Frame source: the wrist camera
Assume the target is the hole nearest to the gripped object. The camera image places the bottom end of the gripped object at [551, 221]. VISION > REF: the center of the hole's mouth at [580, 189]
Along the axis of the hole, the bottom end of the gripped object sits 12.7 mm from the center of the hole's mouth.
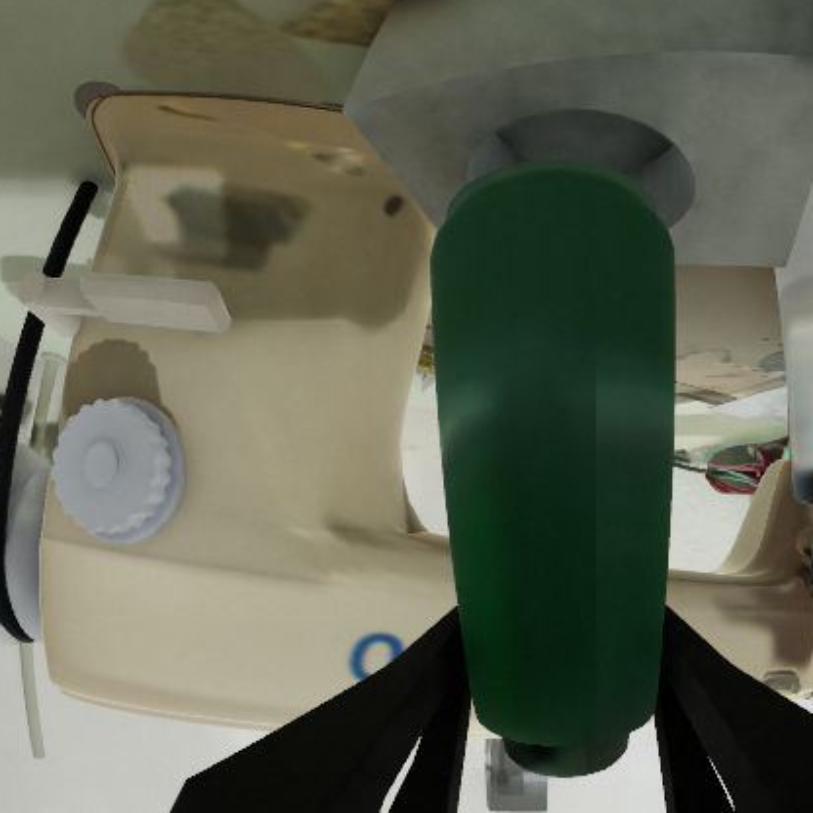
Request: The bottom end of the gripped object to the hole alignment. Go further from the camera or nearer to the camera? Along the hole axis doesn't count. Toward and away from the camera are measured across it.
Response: Further
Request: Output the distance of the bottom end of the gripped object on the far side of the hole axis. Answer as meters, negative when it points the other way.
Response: -0.0026
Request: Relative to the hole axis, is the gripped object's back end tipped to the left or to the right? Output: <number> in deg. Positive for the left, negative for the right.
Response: -6
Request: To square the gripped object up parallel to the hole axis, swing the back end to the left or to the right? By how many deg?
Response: Left, 6 degrees
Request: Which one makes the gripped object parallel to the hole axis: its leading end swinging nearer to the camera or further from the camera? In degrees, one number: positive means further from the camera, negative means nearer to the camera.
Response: 4
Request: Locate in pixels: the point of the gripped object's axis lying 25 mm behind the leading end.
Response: [554, 319]
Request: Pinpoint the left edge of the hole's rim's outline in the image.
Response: [467, 184]
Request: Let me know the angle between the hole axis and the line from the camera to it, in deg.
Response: 51 degrees
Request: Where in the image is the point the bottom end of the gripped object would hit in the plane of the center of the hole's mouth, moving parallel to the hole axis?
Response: [555, 181]
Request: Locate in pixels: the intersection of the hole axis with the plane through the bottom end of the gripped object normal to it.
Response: [578, 229]
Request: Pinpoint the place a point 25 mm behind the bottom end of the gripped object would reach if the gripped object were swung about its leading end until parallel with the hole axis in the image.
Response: [543, 315]
